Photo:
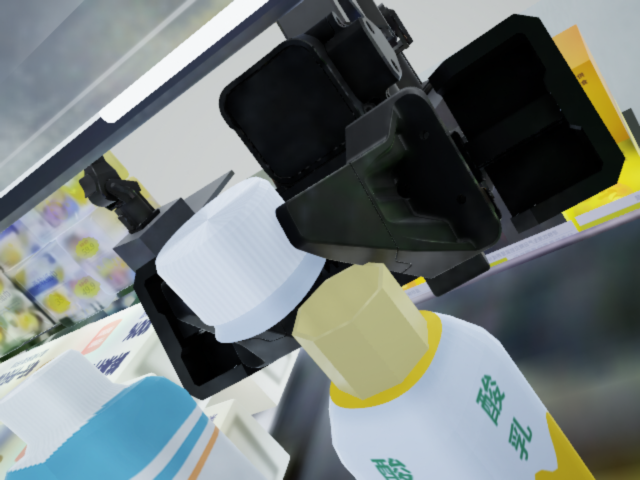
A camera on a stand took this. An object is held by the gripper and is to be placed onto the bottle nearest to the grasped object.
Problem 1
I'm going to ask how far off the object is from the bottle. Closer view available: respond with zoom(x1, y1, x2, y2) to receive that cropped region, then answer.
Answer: zoom(130, 150, 390, 410)
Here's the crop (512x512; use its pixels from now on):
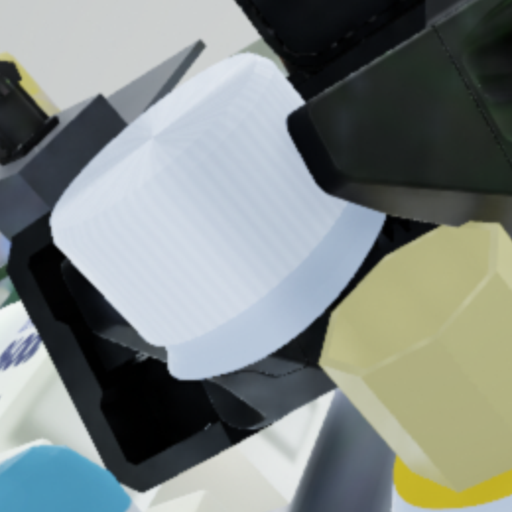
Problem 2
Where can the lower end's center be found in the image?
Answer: (276, 280)
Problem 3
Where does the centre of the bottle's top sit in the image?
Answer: (408, 294)
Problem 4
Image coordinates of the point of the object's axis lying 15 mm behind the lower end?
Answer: (208, 201)
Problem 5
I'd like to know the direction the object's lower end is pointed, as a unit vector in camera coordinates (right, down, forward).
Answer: [0.59, 0.73, 0.34]
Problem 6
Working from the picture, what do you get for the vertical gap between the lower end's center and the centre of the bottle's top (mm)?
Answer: 11.7
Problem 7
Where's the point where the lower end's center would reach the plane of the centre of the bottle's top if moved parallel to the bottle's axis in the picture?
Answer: (326, 339)
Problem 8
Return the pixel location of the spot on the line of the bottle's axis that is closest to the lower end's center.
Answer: (358, 232)
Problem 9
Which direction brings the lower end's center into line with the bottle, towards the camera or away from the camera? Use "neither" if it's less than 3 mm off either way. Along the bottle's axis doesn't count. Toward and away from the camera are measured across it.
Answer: towards
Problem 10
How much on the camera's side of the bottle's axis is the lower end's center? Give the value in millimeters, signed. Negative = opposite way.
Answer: -6.0
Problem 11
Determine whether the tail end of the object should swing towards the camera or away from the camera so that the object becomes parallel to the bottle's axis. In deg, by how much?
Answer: 0.4° away
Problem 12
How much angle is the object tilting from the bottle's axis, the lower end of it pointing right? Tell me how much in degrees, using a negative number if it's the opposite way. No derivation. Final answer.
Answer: 0.6
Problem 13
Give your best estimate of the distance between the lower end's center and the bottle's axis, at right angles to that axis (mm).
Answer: 14.0
